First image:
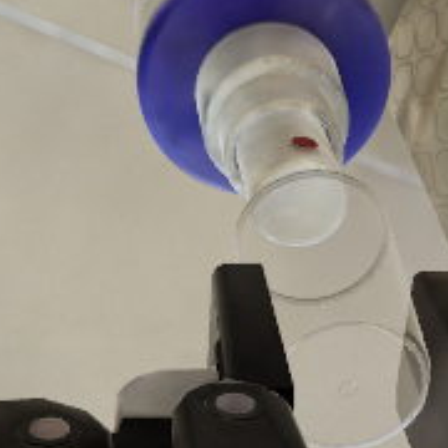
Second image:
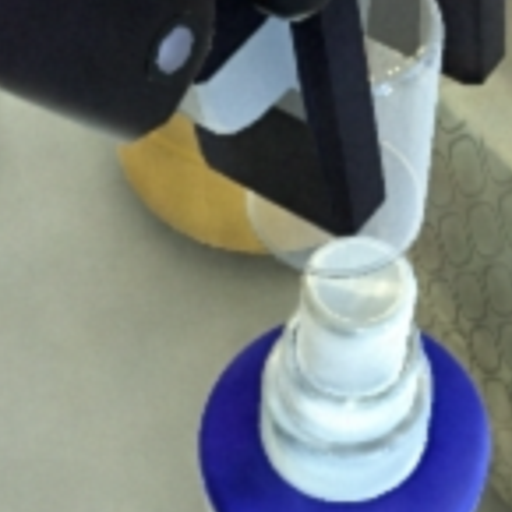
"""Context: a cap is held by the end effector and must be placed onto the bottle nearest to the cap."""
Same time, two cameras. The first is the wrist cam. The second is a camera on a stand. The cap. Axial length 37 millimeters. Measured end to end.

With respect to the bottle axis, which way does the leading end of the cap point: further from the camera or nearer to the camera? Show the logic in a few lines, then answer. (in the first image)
If it were straight, the cap would be seen about 30° from end-on
It's seen about 32° from end-on
Its back end leans 32 - 30 = 2° further from the camera, so its leading end points nearer to the camera
Final answer: Nearer
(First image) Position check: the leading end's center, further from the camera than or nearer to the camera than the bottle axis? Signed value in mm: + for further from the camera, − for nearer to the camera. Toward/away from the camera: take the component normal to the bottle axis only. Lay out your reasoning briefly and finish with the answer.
The first image: leading end at (311, 238), bottle at (300, 205)
The second image: leading end at (335, 200), bottle at (358, 281)
Let g be the gap along the axis, d the offset away from the first image's camera, and s the offset to the right in the first image
s ≈ 0.4 mm
In the first image it looks 5.2 mm out along the axis: 0.47 g + 0.88 d = 5.2
In the second image it looks 10.2 mm out along the axis: 0.51 g - 0.2 d + 0.84 s = 10.2
Solving: g = 17.9 mm, d = -3.7 mm
Final answer: -3.7
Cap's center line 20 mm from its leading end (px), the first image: (329, 313)
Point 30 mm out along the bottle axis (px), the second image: (365, 154)
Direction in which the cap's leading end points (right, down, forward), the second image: [0.15, 0.50, 0.85]
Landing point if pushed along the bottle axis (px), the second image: (333, 272)
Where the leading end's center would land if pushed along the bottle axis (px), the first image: (296, 184)
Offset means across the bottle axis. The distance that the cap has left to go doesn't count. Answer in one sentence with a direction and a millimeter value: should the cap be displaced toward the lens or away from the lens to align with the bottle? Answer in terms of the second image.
It should be displaced 1.3 mm toward the lens.
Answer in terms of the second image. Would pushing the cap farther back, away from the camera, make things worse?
Yes
